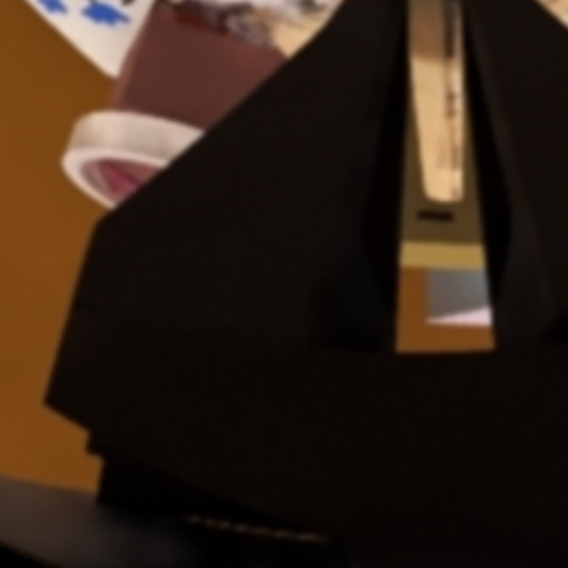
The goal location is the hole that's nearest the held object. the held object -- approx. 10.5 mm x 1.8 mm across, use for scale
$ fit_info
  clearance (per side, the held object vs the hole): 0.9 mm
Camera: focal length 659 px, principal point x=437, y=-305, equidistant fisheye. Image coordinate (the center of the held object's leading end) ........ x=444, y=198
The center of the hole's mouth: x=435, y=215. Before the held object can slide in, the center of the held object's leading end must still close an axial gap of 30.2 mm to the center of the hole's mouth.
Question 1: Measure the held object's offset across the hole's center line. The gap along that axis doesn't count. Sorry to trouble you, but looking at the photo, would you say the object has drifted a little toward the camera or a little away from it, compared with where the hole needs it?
toward
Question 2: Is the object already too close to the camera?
Yes
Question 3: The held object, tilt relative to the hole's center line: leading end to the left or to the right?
Right
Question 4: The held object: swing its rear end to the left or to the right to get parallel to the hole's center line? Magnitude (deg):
7° right
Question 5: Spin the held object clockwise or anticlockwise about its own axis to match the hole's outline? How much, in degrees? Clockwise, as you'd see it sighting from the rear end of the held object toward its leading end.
9° anticlockwise
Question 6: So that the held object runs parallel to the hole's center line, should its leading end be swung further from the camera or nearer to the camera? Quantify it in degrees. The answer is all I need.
5° nearer
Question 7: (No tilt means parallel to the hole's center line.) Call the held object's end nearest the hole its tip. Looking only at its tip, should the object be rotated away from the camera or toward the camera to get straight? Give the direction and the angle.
Toward the camera, 5°
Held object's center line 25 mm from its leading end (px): x=442, y=168
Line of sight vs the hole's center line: 22°
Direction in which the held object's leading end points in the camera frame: [0.02, 0.90, 0.43]
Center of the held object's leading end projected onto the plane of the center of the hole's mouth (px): x=432, y=230
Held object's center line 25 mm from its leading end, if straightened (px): x=456, y=165
